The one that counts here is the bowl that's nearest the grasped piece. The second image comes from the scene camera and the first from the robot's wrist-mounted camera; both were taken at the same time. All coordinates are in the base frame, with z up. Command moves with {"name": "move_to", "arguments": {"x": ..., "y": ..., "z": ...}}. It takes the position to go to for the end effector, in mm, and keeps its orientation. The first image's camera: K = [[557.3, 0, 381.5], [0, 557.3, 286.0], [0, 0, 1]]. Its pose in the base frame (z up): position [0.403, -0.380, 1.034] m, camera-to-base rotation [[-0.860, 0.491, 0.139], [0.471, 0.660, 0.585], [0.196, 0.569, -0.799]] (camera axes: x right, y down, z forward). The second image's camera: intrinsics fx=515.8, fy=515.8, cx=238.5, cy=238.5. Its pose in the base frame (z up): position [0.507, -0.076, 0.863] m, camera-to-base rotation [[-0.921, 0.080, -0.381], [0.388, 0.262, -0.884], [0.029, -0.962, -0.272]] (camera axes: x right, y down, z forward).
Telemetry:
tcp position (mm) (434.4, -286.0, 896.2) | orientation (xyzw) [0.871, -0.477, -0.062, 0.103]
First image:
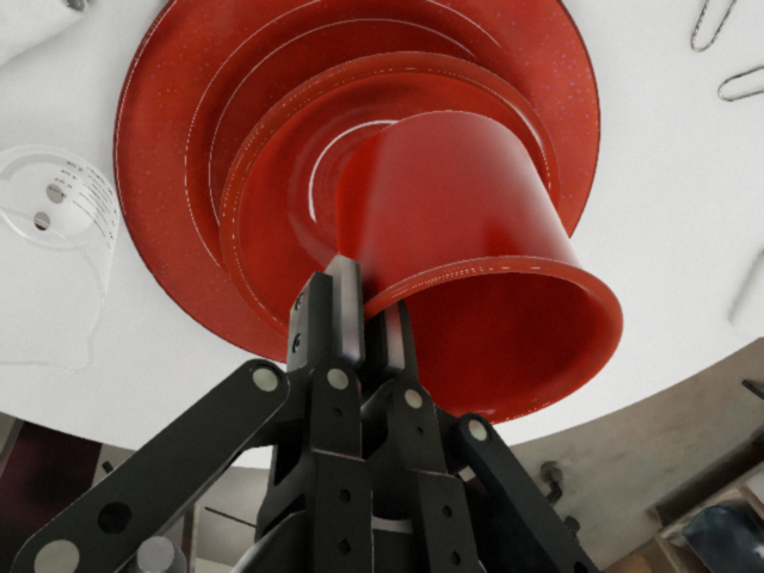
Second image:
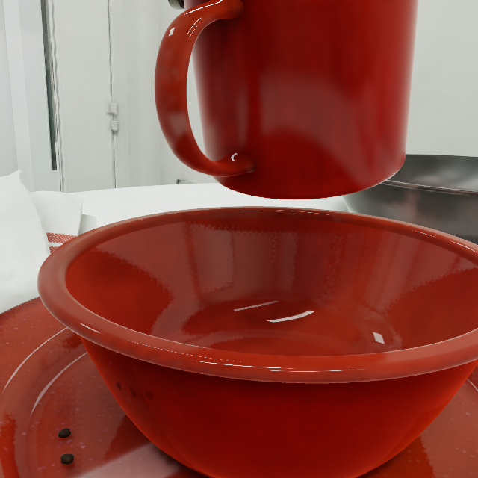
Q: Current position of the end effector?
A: (434.4, -286.0, 896.2)
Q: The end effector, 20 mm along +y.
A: {"name": "move_to", "arguments": {"x": 434.4, "y": -266.0, "z": 896.2}}
